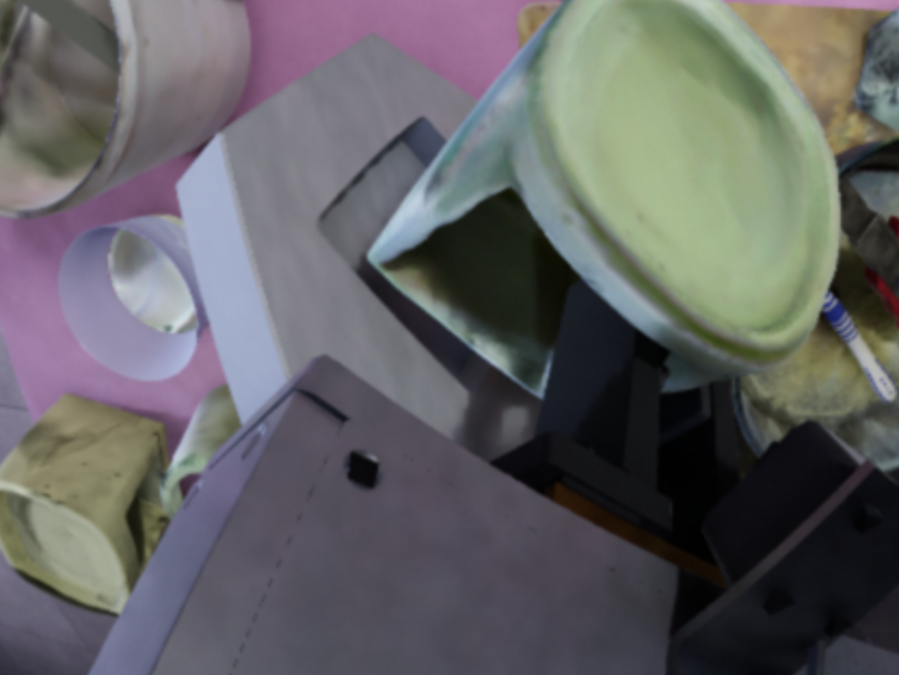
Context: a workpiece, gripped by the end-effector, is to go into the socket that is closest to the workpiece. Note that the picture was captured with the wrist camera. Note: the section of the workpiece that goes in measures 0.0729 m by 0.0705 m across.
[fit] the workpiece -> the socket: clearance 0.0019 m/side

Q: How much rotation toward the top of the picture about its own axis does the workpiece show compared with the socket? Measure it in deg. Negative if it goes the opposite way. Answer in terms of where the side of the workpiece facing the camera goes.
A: -5
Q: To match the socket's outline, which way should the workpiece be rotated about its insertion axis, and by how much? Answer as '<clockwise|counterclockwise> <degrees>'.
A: clockwise 5
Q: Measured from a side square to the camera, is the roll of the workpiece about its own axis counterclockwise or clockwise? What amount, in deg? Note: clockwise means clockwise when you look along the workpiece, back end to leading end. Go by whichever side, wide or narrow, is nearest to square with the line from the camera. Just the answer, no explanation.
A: 27° counterclockwise
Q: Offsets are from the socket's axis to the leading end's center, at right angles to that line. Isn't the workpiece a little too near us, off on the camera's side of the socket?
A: Yes
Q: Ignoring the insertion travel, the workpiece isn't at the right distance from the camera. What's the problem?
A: It's too close to the camera.
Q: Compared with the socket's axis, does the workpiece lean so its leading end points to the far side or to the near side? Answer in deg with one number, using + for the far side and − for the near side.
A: 17
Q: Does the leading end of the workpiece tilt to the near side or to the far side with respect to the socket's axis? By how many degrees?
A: 17° to the far side
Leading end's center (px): (508, 248)
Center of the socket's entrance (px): (444, 244)
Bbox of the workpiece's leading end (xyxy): [357, 103, 626, 404]
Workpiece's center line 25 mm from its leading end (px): (554, 226)
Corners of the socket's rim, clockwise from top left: (307, 218), (423, 110), (546, 260), (473, 397)
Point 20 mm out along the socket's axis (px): (483, 222)
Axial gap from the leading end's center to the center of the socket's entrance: 30.5 mm
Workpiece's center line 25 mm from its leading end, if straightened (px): (570, 218)
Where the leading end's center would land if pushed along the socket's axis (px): (445, 279)
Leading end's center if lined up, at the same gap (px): (506, 210)
